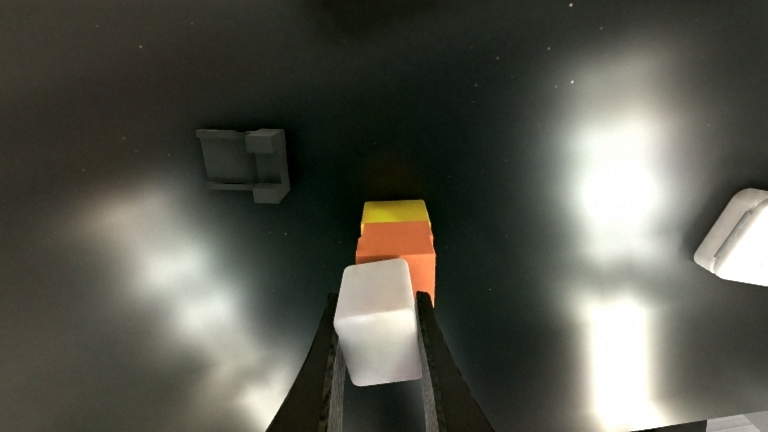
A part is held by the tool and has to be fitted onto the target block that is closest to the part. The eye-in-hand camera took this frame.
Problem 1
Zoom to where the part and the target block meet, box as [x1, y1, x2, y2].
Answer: [250, 200, 480, 430]
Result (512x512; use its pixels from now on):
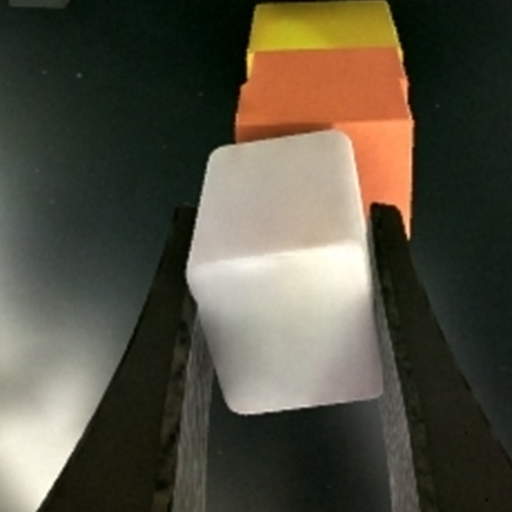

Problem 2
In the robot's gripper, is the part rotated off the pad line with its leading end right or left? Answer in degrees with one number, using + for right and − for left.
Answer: 0

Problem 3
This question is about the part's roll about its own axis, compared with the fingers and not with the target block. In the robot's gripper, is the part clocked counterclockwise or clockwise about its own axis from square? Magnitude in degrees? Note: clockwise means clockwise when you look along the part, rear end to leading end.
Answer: Counterclockwise, 9°

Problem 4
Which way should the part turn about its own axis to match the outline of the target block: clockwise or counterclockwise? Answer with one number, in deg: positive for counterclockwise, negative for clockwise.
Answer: -8

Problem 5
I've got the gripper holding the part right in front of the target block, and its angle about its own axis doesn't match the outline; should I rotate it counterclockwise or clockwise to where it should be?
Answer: Rotate it 8° clockwise.

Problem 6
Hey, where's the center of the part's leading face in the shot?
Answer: (292, 206)

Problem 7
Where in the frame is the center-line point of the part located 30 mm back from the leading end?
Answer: (291, 331)

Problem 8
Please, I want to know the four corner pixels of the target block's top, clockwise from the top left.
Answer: (232, 123), (414, 118), (409, 267), (246, 271)

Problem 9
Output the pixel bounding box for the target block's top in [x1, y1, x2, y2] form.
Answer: [232, 118, 414, 271]

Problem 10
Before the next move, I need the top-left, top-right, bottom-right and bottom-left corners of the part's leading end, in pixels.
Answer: (205, 145), (348, 123), (372, 262), (242, 280)

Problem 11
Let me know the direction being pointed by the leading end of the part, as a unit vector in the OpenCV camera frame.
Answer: [0.00, -0.41, 0.91]

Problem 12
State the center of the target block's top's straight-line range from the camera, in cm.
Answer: 13.9 cm

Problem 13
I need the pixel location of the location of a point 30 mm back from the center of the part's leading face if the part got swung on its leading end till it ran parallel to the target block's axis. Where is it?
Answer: (289, 331)

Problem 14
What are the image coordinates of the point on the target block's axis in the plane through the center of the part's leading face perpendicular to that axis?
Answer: (326, 207)

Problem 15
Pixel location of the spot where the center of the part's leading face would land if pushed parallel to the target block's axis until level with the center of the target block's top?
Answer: (292, 198)

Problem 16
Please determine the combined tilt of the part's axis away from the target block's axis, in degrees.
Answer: 1°
